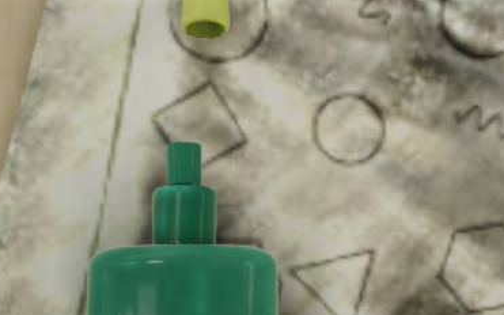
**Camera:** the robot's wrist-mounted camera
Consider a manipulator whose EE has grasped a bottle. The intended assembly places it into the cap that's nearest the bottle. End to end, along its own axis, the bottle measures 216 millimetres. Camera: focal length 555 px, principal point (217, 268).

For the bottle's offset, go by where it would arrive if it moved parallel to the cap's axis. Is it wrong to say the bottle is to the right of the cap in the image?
Yes
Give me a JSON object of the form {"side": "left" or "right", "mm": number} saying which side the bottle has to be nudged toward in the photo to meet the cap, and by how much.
{"side": "right", "mm": 5.0}
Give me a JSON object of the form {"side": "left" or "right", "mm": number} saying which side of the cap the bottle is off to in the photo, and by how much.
{"side": "left", "mm": 5.0}
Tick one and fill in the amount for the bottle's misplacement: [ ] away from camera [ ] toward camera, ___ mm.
Away from camera, 1.6 mm
